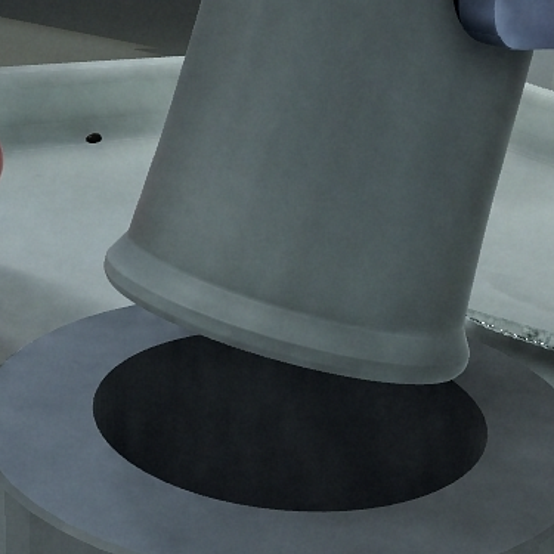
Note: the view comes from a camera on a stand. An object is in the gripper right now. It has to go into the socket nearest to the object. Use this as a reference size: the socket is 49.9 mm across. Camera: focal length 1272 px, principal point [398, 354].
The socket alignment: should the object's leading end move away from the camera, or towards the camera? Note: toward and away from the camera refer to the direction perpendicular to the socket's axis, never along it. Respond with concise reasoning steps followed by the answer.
Bottom at [286, 317], socket at [293, 408]
Gap along the axis ≈ 11.1 mm
Pushed straight in, it lands at [280, 396]
Its miss has a component of 10.5 px away from the camera
Scale that way ≈ 3.48 px/mm
Offset = 10.5 / 3.48 = 3.0 mm
Final answer: towards

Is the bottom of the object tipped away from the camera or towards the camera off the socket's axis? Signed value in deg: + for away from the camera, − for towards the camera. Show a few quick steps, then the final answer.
If it were straight, the object would be seen about 67° from end-on
It's seen about 78° from end-on
Its back end leans 78 - 67 = 11° away from the camera, so its bottom points towards the camera
Final answer: -11
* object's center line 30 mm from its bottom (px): [353, 84]
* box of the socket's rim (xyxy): [93, 330, 487, 511]
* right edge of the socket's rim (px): [486, 424]
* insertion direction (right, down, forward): [-0.11, 0.91, 0.40]
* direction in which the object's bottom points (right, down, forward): [-0.29, 0.93, 0.21]
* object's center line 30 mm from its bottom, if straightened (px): [307, 80]
